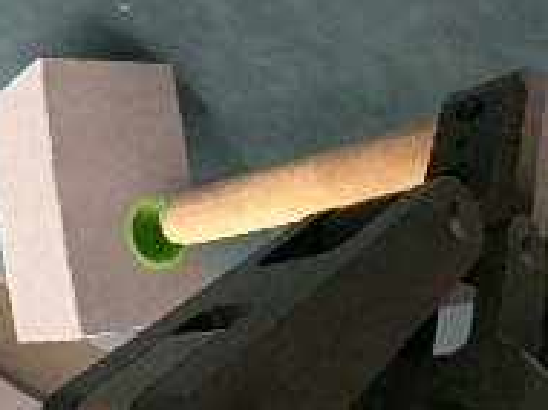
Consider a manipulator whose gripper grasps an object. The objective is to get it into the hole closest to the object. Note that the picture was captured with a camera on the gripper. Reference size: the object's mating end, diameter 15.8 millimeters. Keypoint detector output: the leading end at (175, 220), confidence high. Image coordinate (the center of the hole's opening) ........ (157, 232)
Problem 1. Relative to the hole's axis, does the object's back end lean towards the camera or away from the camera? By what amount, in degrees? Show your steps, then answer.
Leading end at (175, 220)
50 mm back along its center line: (288, 195)
If it were straight, that would be at (276, 187)
The difference has a component of 9.6 px away from the camera
At about 2.95 px/mm, that's 9.6 / 2.95 = 3.3 mm
Its back end leans asin(3.3 / 50) = 4° that way, so its leading end points towards the camera
So: 4° away
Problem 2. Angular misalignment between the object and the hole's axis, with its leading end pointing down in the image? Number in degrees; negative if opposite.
-3
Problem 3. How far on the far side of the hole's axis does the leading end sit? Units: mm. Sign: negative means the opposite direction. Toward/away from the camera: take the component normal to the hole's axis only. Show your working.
Leading end at (175, 220), hole at (157, 232)
Gap along the axis ≈ 2.5 mm
Pushed straight in, it lands at (171, 221)
Its miss has a component of 16.0 px away from the camera
Scale that way ≈ 2.77 px/mm
Offset = 16.0 / 2.77 = 5.8 mm
So: 5.8
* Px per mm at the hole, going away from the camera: 2.8
